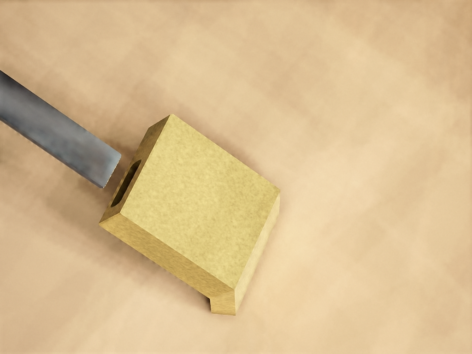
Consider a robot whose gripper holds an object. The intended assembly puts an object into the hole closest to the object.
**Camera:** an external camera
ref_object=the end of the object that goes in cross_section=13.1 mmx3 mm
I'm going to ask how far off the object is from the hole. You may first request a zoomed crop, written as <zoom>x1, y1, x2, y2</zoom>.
<zoom>10, 50, 220, 260</zoom>
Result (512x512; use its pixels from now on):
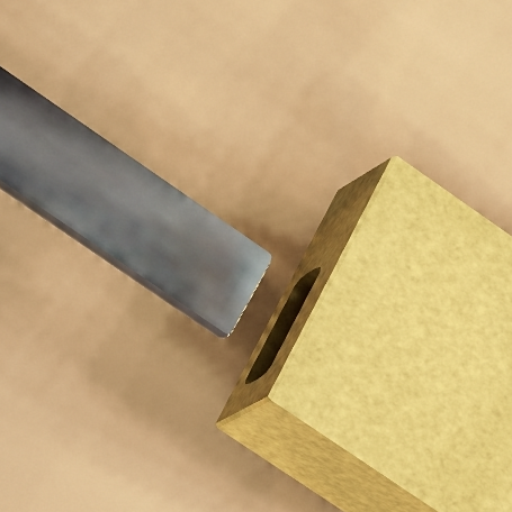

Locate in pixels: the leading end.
[249, 298]

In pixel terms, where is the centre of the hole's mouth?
[283, 325]

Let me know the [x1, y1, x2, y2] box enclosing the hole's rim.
[246, 267, 319, 383]

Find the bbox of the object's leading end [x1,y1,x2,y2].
[221, 254, 277, 343]

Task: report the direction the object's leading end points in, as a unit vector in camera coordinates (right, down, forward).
[0.78, 0.55, 0.31]

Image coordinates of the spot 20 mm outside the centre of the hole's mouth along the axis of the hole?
[155, 239]

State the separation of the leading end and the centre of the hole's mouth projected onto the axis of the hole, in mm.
8.0 mm

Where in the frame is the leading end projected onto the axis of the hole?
[232, 291]

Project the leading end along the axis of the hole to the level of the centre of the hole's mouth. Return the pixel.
[300, 333]

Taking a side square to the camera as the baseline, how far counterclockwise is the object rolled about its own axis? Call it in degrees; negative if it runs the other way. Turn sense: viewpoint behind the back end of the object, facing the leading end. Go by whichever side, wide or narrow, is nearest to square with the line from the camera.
+24

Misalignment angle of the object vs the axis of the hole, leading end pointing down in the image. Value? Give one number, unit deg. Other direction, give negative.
0

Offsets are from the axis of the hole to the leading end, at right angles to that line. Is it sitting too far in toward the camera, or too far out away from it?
Too far in toward the camera
